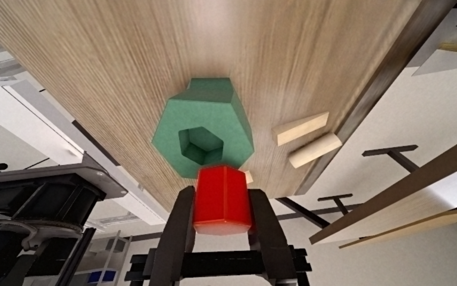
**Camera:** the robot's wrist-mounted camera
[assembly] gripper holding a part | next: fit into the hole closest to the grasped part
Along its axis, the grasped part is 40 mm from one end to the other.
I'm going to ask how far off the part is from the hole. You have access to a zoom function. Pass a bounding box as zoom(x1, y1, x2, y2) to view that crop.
zoom(110, 90, 280, 260)
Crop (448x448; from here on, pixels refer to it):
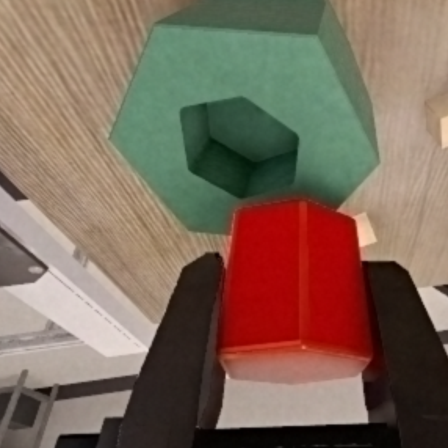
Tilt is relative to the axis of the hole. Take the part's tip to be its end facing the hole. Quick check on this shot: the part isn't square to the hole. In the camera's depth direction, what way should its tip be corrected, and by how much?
Away from the camera, 14°
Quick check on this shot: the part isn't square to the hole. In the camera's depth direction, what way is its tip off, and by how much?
Toward the camera, 14°
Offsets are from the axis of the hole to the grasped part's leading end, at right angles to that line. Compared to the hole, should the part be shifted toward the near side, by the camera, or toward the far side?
Toward the near side, 15.1 mm.
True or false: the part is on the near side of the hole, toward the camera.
False
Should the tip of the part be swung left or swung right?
It should be swung right.
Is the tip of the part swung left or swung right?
It's swung left.
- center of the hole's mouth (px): [241, 152]
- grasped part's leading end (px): [296, 230]
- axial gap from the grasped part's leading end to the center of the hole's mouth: 12.8 mm
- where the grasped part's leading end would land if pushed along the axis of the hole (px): [300, 204]
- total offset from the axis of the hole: 29.5 mm
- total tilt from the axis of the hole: 17 deg
